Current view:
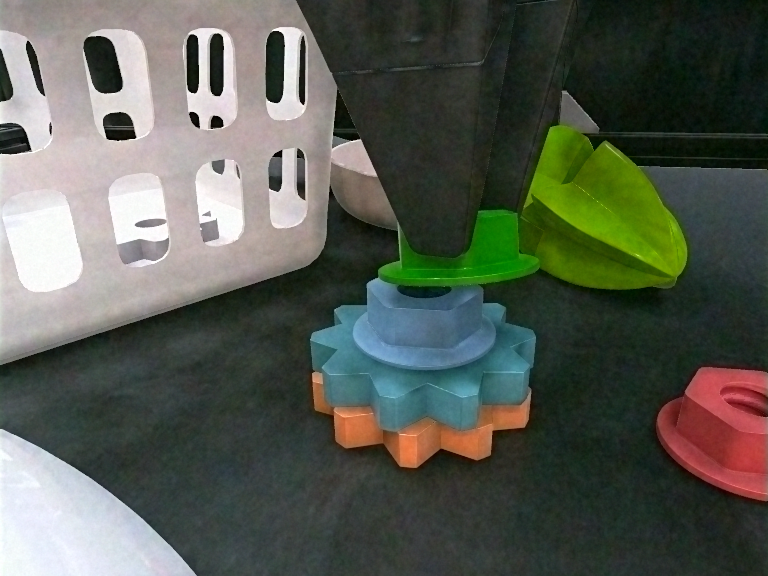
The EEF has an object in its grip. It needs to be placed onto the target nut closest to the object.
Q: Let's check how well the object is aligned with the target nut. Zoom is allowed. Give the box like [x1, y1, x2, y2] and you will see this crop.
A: [310, 130, 610, 430]
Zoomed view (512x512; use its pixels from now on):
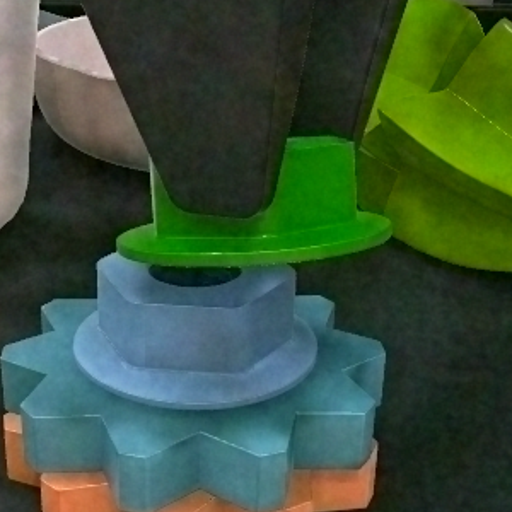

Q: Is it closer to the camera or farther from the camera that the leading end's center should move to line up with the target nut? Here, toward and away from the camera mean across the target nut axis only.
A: Farther

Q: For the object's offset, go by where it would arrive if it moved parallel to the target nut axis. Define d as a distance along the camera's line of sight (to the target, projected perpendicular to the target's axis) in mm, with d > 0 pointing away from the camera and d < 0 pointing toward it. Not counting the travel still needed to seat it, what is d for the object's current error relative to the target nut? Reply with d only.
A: -6.2

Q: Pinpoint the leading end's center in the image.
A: (252, 243)

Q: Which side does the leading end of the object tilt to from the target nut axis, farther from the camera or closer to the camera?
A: Closer

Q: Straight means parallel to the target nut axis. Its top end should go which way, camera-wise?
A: Toward the camera.

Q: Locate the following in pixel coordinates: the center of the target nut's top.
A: (195, 266)

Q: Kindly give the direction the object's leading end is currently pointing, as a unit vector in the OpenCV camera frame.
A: [0.08, 0.98, 0.18]

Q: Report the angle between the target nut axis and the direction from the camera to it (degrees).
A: 66

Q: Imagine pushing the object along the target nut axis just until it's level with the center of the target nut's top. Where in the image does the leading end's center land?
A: (250, 287)

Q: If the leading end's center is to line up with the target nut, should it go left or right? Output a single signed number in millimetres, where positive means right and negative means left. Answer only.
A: -7.3

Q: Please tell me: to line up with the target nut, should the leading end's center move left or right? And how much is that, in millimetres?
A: 7.3 mm left

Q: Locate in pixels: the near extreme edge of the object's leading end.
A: (253, 269)

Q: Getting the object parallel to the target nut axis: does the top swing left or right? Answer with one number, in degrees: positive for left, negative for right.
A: -5

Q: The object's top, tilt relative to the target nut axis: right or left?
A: Left
